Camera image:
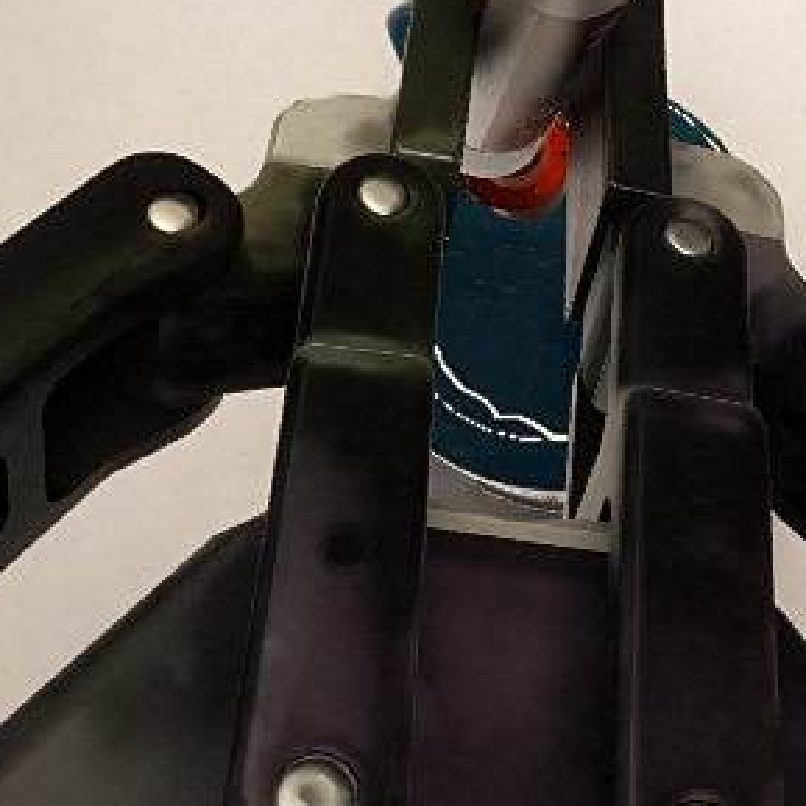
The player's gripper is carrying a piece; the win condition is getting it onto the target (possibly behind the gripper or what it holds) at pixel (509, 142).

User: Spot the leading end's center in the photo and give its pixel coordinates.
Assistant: (486, 118)
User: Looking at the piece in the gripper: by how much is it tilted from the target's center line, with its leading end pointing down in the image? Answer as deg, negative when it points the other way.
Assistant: -1
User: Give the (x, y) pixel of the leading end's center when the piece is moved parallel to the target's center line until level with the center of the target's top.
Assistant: (487, 122)
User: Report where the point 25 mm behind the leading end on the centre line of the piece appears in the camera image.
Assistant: (504, 77)
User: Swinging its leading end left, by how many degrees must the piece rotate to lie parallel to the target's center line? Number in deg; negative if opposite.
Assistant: -12
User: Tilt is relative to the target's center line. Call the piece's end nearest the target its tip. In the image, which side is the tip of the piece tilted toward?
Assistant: Left
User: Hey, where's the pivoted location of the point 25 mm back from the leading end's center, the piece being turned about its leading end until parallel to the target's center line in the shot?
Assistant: (466, 74)
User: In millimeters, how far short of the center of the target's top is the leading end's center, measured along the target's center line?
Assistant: Unclear from nearly end-on: probably 0 to 10 mm. A side view would help.
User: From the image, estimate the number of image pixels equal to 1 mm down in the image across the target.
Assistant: 6.5
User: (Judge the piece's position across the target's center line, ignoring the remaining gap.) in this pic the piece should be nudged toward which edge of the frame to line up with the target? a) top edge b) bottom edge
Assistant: b
